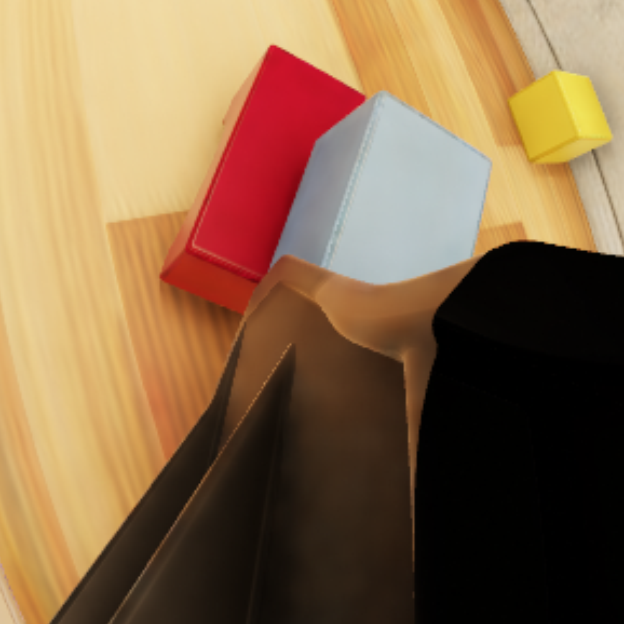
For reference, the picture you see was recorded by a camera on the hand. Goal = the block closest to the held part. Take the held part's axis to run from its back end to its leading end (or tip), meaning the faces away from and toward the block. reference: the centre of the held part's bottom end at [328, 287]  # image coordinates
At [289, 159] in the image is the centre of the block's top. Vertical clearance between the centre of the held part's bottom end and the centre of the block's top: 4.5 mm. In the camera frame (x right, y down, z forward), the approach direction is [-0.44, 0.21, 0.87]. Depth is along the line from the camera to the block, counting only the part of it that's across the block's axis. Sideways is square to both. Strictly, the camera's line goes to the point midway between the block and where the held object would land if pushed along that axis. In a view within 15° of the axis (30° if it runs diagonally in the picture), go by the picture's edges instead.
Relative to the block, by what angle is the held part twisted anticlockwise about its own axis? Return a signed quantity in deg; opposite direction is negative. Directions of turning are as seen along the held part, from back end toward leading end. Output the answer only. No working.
0
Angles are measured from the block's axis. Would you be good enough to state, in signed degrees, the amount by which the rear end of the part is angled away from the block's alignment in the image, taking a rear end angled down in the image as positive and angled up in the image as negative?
+3°
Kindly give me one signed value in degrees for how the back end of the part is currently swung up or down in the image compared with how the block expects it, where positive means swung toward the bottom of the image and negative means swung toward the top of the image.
+3°
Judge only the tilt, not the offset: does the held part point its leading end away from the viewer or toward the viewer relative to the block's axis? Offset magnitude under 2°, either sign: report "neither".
Away
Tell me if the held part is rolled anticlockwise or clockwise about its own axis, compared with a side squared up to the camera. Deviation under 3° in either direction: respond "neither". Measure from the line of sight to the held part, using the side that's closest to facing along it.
Clockwise
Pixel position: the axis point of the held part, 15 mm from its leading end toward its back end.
[364, 279]
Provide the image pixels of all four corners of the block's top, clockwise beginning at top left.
[272, 39], [370, 94], [311, 304], [183, 249]
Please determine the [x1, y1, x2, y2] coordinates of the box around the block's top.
[183, 39, 370, 304]
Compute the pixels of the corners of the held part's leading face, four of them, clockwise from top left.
[315, 138], [414, 193], [340, 443], [219, 404]
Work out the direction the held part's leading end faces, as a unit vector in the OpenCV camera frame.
[-0.41, 0.11, 0.91]
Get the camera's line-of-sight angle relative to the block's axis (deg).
35
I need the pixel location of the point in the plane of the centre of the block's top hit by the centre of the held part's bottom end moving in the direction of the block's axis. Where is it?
[318, 291]
